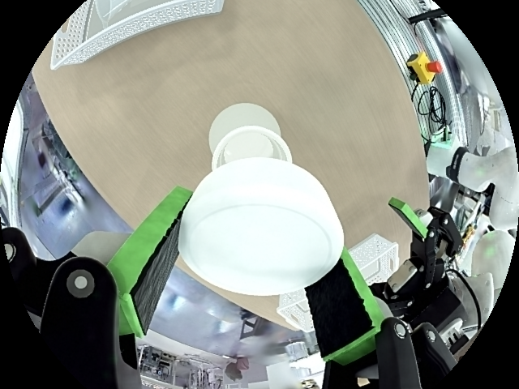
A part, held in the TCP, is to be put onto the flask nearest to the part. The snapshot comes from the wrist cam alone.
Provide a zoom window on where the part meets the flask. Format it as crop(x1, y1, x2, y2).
crop(180, 80, 430, 330)
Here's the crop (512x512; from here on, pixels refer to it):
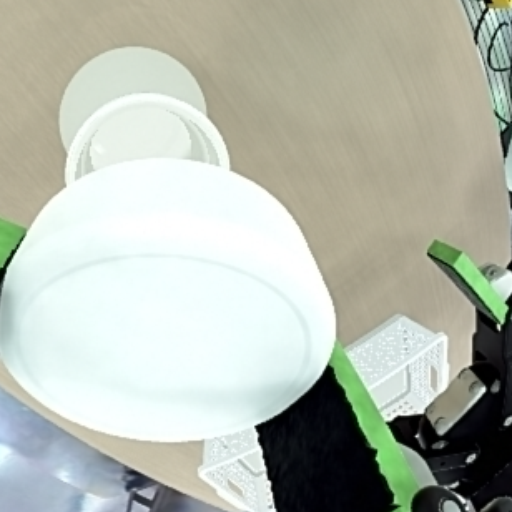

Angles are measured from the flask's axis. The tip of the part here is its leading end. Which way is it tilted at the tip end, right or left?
right

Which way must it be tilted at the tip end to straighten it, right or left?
left

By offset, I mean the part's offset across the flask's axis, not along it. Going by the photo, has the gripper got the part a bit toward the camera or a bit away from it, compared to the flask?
A bit away from the camera, 10.2 mm.

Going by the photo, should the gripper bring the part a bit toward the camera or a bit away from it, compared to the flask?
A bit toward the camera, 10.2 mm.

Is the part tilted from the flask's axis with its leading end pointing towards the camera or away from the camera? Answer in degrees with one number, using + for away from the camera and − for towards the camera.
-8

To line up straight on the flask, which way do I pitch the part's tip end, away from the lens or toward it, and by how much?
Away from the lens, 8°
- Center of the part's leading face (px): (165, 292)
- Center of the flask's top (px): (148, 181)
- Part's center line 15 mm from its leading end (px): (161, 356)
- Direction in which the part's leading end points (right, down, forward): [0.04, -0.55, 0.83]
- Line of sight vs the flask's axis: 16°
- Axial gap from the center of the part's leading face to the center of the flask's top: 39.5 mm
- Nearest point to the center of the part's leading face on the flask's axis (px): (164, 242)
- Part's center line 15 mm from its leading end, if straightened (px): (175, 345)
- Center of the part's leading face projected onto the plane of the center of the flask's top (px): (149, 216)
